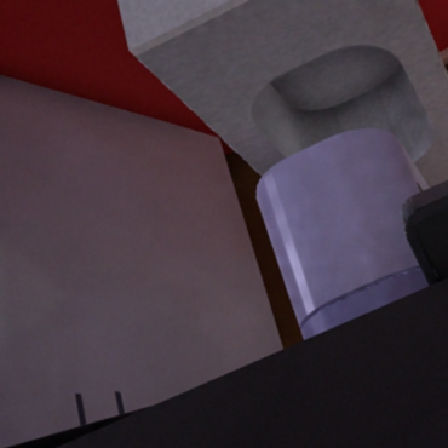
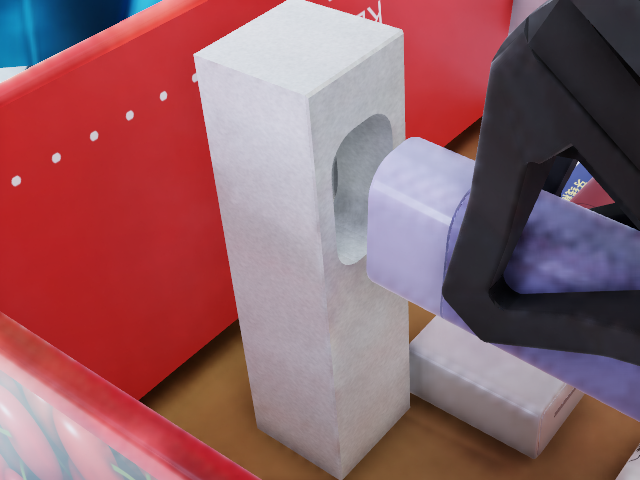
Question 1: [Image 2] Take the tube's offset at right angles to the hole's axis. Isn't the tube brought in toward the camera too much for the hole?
Yes
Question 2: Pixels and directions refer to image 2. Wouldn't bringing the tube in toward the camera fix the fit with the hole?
No
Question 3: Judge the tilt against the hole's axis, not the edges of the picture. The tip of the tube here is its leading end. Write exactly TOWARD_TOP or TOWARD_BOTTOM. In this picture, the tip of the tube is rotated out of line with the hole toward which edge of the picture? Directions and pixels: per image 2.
TOWARD_TOP
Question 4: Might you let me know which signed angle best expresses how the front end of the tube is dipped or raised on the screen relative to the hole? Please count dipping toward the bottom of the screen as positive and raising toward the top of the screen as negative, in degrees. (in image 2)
-2°
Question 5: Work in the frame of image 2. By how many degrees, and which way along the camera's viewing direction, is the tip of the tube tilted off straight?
4° toward the camera
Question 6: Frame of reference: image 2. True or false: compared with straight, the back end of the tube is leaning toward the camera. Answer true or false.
false
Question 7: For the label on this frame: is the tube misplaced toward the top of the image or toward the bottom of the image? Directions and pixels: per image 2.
Bottom
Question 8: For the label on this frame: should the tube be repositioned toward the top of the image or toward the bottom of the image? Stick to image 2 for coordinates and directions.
Top
